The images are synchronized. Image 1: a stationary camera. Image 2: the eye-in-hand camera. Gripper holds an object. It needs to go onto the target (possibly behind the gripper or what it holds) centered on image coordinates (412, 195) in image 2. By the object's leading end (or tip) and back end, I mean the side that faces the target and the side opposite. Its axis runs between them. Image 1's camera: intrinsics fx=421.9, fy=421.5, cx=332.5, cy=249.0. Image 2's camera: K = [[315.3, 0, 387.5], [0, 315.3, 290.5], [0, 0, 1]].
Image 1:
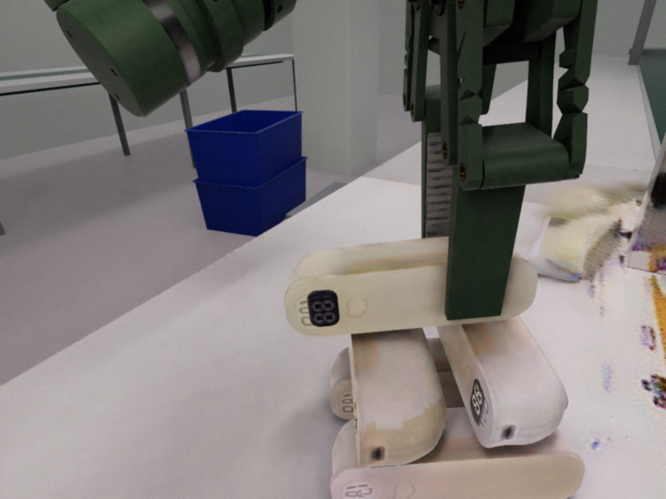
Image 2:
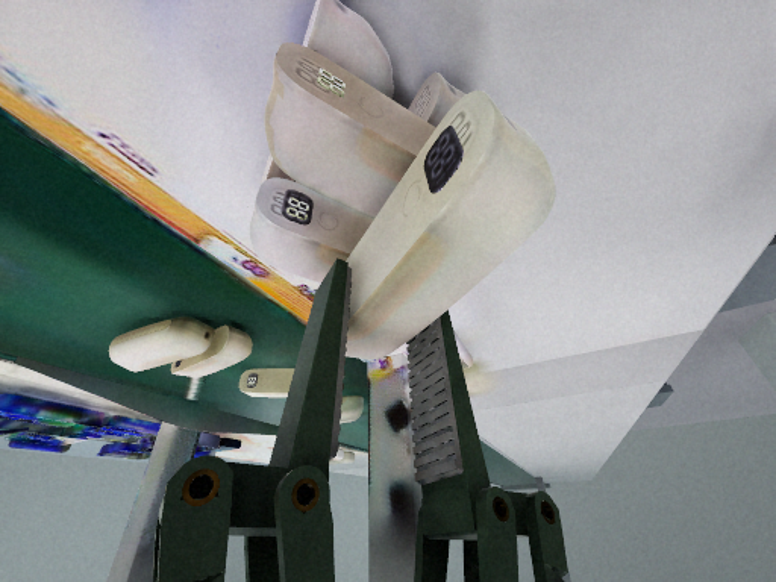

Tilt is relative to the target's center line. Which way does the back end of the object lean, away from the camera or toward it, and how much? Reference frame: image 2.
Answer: Toward the camera, 3 degrees.
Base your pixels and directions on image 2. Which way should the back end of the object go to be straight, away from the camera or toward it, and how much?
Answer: Away from the camera, 3 degrees.
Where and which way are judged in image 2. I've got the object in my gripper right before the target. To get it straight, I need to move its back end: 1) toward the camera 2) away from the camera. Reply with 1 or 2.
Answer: 2
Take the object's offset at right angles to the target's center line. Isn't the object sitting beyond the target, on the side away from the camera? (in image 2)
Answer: Yes
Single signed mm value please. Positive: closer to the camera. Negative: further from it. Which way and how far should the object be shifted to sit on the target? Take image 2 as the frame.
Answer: 12
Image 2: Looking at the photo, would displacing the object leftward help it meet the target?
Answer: No
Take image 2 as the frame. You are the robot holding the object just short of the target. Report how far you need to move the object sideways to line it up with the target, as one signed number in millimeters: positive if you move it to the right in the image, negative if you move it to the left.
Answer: +5 mm
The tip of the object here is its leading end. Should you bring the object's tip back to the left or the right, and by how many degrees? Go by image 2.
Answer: The right, 2°
